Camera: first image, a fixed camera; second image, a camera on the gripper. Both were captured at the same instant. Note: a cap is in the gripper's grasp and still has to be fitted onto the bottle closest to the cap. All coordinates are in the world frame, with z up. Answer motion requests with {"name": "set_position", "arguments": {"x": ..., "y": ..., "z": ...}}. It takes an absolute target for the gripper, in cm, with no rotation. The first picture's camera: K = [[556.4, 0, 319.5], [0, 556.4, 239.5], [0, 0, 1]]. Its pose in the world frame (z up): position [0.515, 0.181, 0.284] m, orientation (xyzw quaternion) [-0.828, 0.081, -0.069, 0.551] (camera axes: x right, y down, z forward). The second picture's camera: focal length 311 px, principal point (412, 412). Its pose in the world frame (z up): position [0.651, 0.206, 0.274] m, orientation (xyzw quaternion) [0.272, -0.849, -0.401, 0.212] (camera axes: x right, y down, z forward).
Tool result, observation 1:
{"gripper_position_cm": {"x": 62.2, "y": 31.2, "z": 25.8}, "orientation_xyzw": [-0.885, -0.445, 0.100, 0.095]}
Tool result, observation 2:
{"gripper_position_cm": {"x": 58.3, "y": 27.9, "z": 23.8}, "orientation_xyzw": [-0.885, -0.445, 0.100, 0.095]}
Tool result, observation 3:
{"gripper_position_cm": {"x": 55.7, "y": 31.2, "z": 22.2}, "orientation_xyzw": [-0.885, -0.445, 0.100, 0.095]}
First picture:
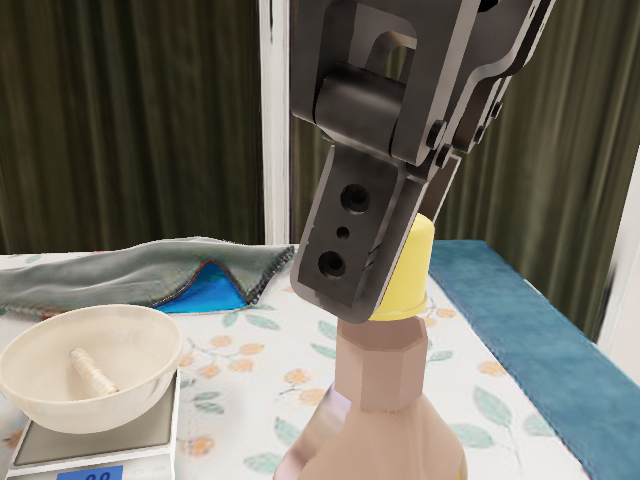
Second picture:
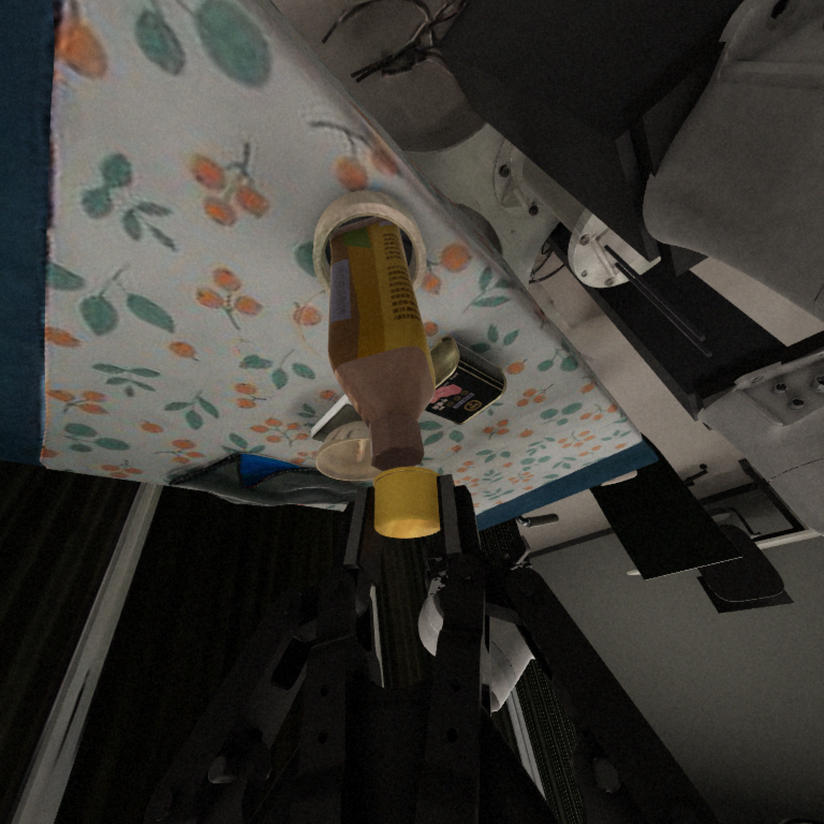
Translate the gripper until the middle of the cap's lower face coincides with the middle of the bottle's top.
{"name": "set_position", "arguments": {"x": 56.2, "y": 31.1, "z": 21.2}}
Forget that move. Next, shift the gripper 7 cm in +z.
{"name": "set_position", "arguments": {"x": 55.7, "y": 31.2, "z": 29.2}}
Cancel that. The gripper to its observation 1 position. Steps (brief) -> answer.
Now at {"x": 55.7, "y": 31.2, "z": 22.2}
Move by {"x": 6.5, "y": 0.0, "z": 3.6}
x: 55.7 + 6.5 = 62.2
y: 31.2 + 0.0 = 31.2
z: 22.2 + 3.6 = 25.8
So: {"name": "set_position", "arguments": {"x": 62.2, "y": 31.2, "z": 25.8}}
